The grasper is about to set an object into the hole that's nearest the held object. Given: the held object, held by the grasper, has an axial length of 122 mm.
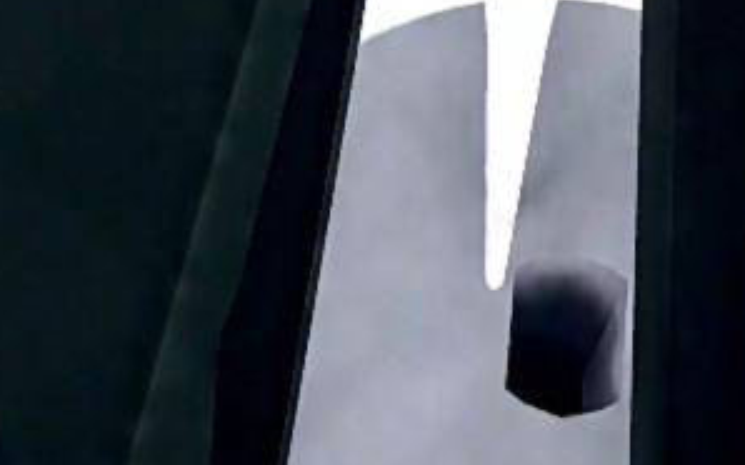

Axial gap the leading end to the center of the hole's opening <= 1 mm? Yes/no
yes

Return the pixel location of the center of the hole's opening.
(567, 334)

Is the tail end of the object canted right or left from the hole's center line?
left

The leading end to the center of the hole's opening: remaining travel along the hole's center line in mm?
0.9 mm

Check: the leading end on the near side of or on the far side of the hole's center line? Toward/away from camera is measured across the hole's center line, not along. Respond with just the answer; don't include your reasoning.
far side

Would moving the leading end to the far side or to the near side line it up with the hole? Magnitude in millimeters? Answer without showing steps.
near side, 3.2 mm

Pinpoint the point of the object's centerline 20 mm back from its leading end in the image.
(516, 35)

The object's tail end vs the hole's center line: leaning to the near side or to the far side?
far side

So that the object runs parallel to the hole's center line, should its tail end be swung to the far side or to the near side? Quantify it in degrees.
near side, 11°

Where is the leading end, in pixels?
(496, 247)

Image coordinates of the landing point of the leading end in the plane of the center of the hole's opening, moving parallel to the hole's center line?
(494, 252)

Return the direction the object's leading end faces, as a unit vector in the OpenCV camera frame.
[-0.15, 0.57, 0.81]

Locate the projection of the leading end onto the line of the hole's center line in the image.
(569, 329)
